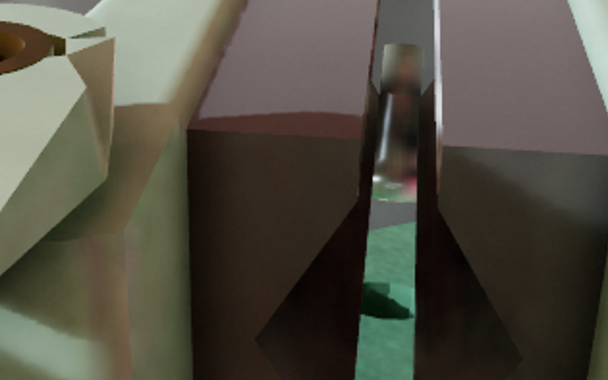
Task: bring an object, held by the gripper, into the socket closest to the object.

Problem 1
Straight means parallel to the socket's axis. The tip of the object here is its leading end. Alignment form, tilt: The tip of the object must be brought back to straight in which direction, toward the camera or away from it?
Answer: The tip must be brought back 21° away from the camera.
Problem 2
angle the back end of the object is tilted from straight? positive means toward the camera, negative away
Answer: -21°
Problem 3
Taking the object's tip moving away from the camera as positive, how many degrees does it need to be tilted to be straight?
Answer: 21°
